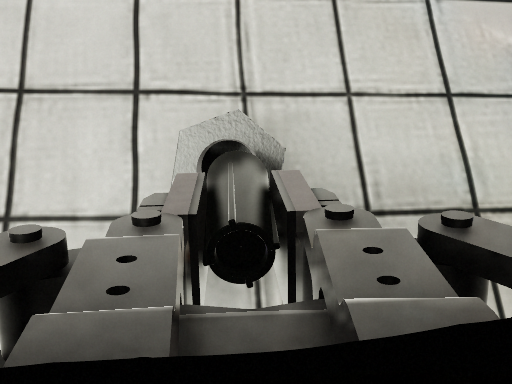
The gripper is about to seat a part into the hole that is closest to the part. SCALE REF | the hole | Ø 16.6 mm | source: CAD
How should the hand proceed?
Swing the part's rear end 18° toward the top of the picture, pivoting on its leading end. Shift the part 0.25 cm to the left and 0.23 cm toward the top of the picture. Then slide it straight in.
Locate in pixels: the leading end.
(237, 179)
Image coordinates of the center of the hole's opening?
(227, 170)
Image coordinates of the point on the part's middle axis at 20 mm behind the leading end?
(238, 210)
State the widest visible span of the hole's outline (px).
63
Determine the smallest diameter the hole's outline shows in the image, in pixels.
62
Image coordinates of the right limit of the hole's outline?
(259, 170)
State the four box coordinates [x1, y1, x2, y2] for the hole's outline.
[196, 138, 259, 201]
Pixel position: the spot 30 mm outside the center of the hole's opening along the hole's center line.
(226, 174)
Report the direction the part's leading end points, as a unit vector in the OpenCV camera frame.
[-0.05, -0.37, 0.93]
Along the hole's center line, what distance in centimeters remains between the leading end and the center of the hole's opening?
Can't tell exactly when looking along the axis: about 0.10 to 1.80 cm. A look from the side would help.
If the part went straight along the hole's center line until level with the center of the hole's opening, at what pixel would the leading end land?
(237, 178)
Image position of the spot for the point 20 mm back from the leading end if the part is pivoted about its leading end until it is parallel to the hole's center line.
(238, 183)
